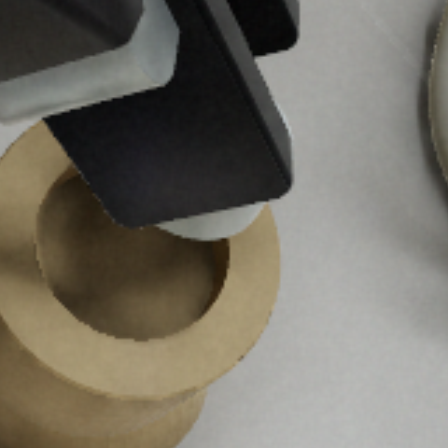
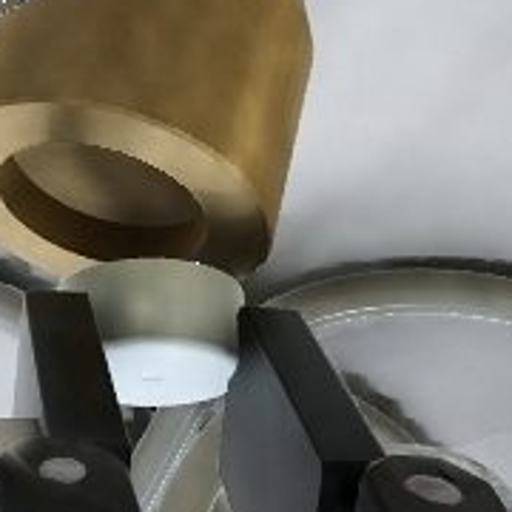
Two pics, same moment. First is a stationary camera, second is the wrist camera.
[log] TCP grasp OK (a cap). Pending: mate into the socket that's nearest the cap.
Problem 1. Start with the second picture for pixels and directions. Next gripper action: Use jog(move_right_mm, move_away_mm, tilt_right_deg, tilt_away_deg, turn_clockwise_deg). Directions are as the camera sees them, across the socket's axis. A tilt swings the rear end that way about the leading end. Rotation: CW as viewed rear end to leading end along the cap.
jog(-8.4, -3.4, -16, -4, 0)
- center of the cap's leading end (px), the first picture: [184, 168]
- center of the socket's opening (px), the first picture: [134, 242]
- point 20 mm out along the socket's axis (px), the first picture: [178, 185]
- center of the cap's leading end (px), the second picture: [149, 295]
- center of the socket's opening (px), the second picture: [100, 207]
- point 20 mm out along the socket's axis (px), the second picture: [55, 355]
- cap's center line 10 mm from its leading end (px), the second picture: [151, 377]
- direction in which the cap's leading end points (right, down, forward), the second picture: [0.03, -0.85, 0.52]
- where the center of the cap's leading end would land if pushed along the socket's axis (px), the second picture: [163, 241]
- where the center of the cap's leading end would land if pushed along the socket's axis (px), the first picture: [168, 190]
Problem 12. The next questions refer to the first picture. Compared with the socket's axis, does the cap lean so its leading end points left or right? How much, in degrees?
6° left
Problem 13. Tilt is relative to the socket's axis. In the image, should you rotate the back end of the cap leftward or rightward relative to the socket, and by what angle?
Leftward, 6°
